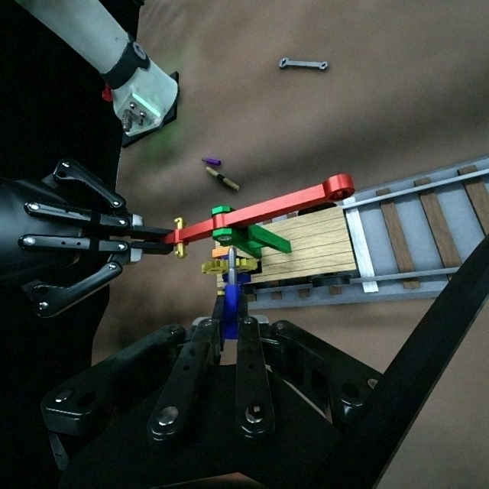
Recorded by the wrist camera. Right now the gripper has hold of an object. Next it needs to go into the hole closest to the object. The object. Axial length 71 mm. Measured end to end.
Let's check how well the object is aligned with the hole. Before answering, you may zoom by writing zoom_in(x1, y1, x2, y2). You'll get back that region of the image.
zoom_in(180, 210, 280, 310)
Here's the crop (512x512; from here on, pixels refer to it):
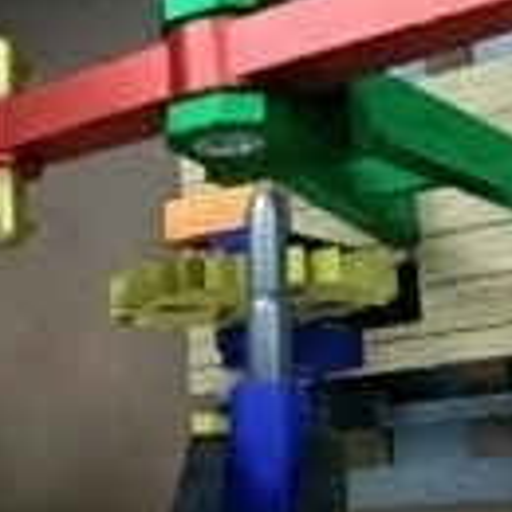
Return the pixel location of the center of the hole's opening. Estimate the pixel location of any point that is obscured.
(229, 144)
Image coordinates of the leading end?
(265, 193)
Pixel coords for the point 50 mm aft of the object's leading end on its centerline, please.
(271, 505)
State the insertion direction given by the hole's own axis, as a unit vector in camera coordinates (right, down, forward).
[-0.09, -0.96, 0.27]
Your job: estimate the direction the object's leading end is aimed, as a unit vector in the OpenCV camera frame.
[-0.03, -0.97, 0.25]
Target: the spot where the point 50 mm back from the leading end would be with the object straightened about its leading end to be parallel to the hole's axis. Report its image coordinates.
(288, 504)
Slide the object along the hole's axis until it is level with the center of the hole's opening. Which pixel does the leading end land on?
(261, 137)
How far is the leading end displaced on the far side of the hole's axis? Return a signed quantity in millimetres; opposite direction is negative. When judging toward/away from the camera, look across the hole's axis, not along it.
-2.7
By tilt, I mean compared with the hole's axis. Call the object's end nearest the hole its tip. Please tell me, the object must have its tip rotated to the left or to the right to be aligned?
To the left.
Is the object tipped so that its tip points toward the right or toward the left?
Its tip points toward the right.
